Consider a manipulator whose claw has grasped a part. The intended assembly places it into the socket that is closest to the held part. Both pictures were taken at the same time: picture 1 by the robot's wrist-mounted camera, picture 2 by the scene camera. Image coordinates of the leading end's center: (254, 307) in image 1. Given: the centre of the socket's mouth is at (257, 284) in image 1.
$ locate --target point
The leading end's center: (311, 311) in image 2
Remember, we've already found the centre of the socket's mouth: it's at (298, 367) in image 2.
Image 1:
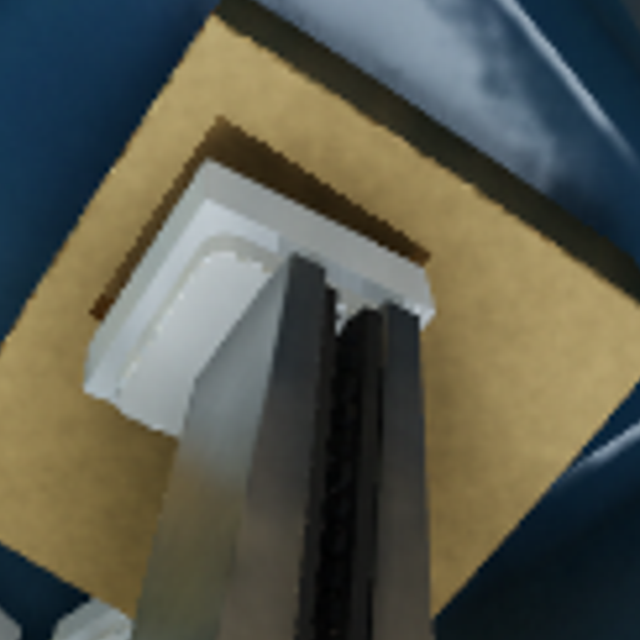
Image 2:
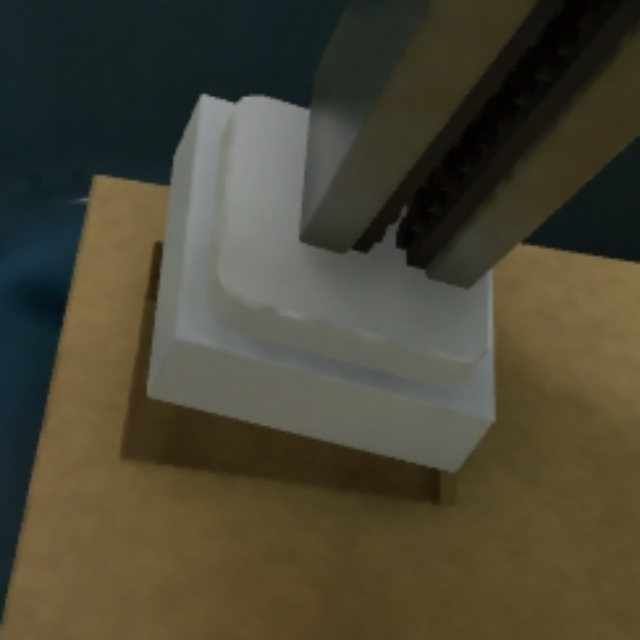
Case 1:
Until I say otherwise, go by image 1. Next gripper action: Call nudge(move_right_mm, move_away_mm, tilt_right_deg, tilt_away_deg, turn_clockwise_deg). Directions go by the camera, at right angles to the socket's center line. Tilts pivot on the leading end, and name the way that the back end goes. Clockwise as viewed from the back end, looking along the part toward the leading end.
nudge(-0.1, -0.1, -7, -12, 2)
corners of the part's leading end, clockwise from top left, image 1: (206, 157), (425, 268), (294, 435), (87, 344)
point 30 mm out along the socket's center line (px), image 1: (240, 381)
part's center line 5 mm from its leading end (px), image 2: (329, 281)
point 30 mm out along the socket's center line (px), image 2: (348, 132)
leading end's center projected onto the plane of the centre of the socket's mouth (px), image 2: (299, 368)
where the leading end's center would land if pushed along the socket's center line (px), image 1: (257, 285)
